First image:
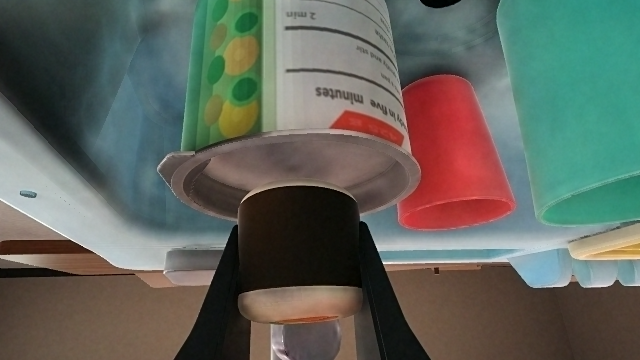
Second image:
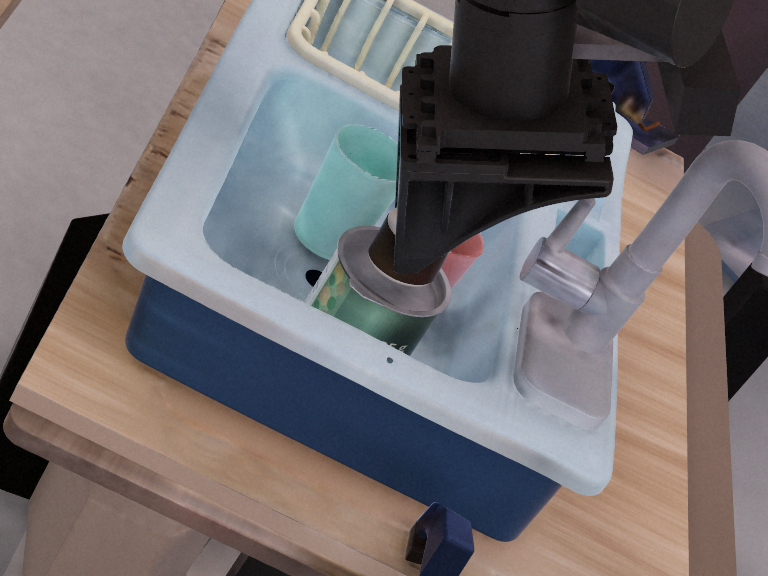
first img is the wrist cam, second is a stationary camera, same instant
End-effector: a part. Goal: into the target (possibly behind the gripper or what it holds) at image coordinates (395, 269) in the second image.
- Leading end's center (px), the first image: (298, 197)
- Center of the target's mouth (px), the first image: (299, 192)
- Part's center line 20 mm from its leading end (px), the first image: (301, 268)
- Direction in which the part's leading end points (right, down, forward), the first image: [-0.06, -0.91, 0.42]
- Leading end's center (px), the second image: (398, 269)
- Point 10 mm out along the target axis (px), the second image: (403, 256)
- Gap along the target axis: 0.9 mm
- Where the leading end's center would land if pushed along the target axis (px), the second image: (397, 270)
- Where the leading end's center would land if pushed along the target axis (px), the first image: (298, 194)
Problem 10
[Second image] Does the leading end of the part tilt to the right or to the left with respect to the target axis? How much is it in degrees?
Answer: 2 degrees right
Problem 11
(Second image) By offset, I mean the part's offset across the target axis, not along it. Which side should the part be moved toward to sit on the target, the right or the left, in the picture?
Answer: left
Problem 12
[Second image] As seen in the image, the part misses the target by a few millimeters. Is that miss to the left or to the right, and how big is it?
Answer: To the right, 1.6 mm
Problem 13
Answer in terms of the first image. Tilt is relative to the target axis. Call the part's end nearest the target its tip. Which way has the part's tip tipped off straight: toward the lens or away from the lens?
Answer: Away from the lens, by 3°.
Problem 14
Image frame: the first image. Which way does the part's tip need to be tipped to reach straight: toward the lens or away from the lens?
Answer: Toward the lens, by 3°.
